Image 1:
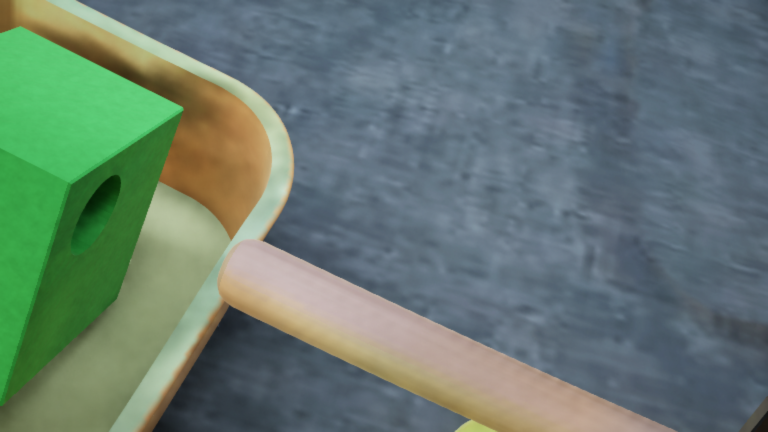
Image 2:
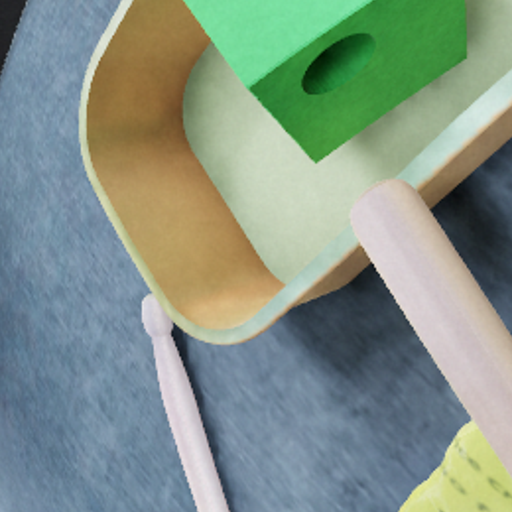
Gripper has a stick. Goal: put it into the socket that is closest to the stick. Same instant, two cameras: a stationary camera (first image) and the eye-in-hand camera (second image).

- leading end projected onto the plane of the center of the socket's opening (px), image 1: x=83, y=191
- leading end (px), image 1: x=227, y=264
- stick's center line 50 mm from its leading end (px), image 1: x=443, y=364
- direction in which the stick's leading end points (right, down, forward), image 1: [-0.91, -0.41, 0.10]

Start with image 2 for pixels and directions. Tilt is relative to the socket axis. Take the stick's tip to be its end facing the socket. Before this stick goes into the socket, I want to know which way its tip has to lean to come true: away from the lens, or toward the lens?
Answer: Toward the lens
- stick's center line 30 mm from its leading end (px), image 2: x=456, y=315

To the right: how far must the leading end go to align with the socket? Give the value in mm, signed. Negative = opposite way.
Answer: 11

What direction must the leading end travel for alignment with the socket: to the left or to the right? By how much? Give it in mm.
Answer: right, 11 mm
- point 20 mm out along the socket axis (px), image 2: x=387, y=125
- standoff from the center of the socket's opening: 34 mm
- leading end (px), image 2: x=373, y=193
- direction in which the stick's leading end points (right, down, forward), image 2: [-0.54, -0.82, 0.17]
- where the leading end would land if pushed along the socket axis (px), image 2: x=285, y=75
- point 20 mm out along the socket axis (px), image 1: x=174, y=254
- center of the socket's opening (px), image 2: x=339, y=64

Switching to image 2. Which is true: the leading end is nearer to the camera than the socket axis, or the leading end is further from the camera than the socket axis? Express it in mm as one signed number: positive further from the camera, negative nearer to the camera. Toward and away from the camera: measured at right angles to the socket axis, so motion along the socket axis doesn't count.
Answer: -12

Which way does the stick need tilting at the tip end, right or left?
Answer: Left

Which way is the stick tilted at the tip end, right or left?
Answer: Right
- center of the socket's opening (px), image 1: x=96, y=215

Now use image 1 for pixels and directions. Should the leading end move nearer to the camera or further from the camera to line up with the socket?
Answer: further

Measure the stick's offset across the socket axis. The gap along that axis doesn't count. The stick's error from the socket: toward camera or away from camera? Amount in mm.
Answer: Toward camera, 16 mm.
